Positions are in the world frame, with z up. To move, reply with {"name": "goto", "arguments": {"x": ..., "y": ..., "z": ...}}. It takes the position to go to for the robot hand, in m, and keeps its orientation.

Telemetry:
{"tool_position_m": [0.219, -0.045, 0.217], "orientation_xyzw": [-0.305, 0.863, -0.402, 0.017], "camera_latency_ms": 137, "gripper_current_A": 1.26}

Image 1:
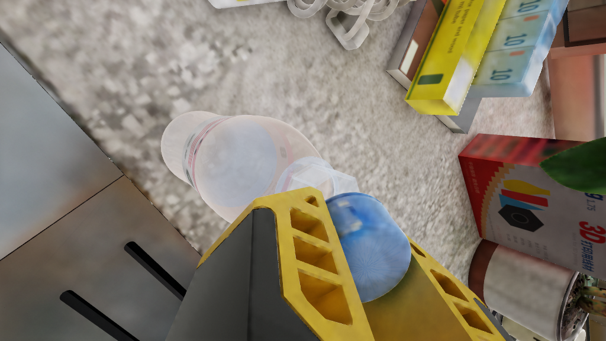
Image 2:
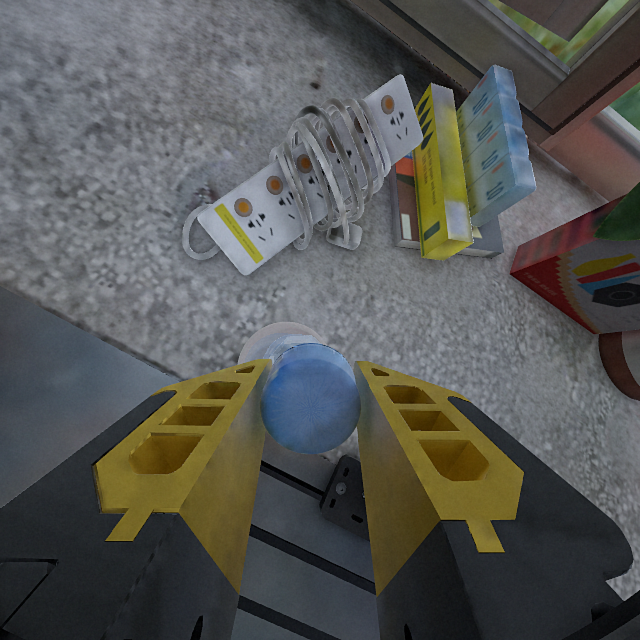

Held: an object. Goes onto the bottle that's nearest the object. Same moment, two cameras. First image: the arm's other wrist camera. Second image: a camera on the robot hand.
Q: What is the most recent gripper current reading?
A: 1.26 A

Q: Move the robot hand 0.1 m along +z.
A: {"name": "goto", "arguments": {"x": 0.219, "y": -0.045, "z": 0.317}}
